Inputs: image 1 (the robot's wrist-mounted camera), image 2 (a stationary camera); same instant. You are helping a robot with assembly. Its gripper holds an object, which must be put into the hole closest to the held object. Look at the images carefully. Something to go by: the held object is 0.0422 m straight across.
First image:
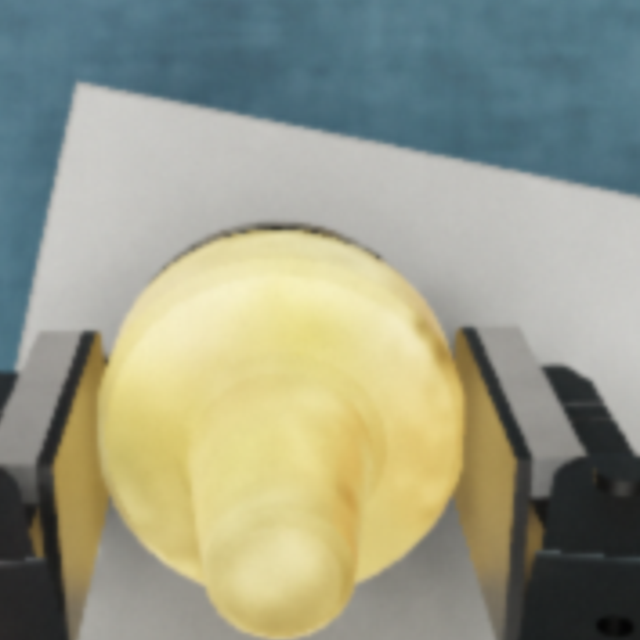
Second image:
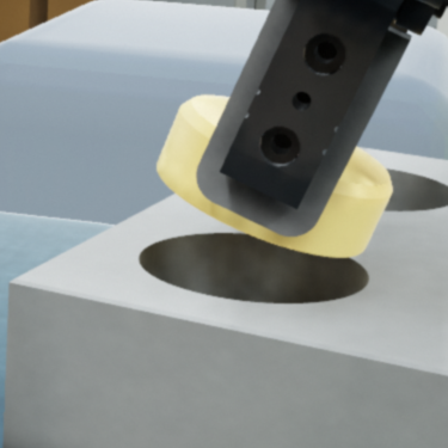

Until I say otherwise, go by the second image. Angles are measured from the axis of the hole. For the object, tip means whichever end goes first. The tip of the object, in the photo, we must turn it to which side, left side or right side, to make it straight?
right
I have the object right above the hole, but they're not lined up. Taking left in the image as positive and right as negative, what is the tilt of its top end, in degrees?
-15°
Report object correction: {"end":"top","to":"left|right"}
{"end":"top","to":"left"}
